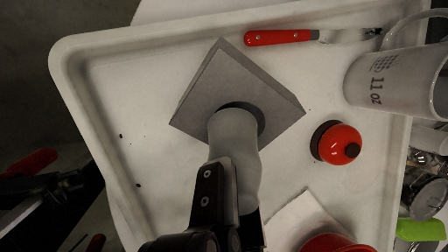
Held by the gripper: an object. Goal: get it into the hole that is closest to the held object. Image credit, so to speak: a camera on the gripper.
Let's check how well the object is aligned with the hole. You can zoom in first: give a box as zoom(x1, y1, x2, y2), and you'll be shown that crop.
zoom(180, 100, 290, 210)
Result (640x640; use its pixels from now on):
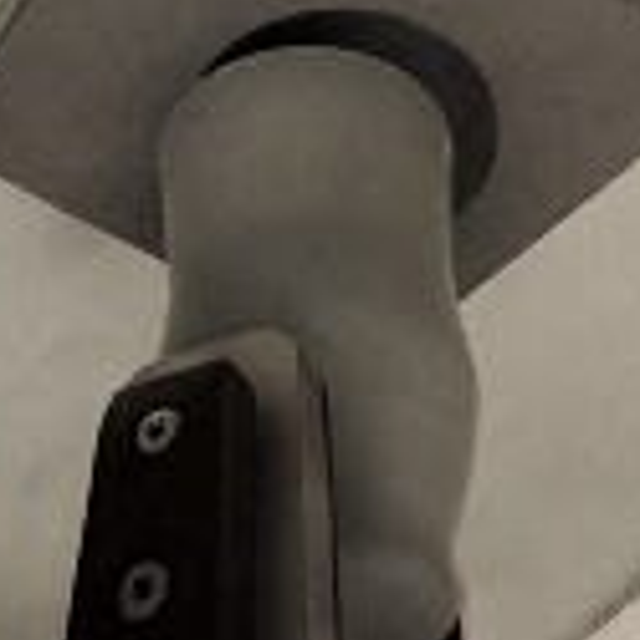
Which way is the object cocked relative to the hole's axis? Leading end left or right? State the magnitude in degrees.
Left, 1 deg
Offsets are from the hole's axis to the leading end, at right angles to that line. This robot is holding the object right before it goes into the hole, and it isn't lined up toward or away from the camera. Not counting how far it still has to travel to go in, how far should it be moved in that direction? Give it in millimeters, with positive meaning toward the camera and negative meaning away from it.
+1.5 mm
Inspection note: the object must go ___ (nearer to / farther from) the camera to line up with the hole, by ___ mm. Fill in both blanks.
Nearer to, 1.5 mm
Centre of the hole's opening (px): (338, 147)
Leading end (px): (305, 164)
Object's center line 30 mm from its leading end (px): (311, 317)
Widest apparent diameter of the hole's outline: 318 px
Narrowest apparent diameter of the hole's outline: 250 px
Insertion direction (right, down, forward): [0.04, -0.61, 0.79]
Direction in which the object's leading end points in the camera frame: [0.01, -0.66, 0.75]
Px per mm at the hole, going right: 6.5
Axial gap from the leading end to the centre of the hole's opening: 2.3 mm
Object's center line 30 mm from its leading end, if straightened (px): (306, 307)
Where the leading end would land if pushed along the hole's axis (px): (305, 155)
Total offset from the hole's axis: 5.4 mm
